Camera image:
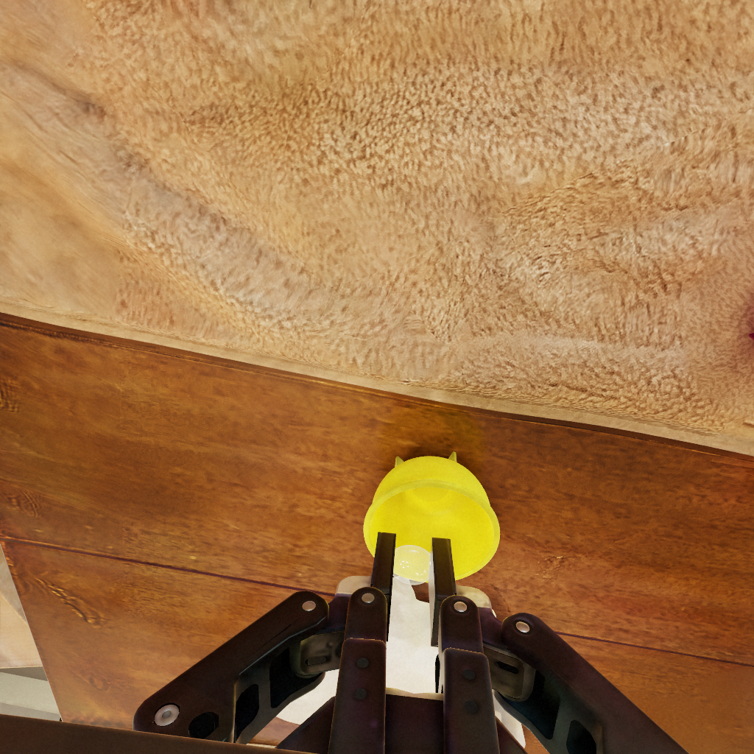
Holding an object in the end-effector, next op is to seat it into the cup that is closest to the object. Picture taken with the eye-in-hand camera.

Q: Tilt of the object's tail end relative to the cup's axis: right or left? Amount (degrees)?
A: right, 1°
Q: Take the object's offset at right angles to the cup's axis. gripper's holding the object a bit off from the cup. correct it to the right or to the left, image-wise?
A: to the right
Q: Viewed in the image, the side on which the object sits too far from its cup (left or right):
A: Left
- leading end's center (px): x=411, y=559
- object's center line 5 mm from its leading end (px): x=411, y=568
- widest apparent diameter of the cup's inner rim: 125 px
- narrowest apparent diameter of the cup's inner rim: 91 px
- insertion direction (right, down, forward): [0.10, -0.46, 0.88]
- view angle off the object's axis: 45°
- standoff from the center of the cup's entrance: 0.0136 m
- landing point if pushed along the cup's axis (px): x=412, y=535
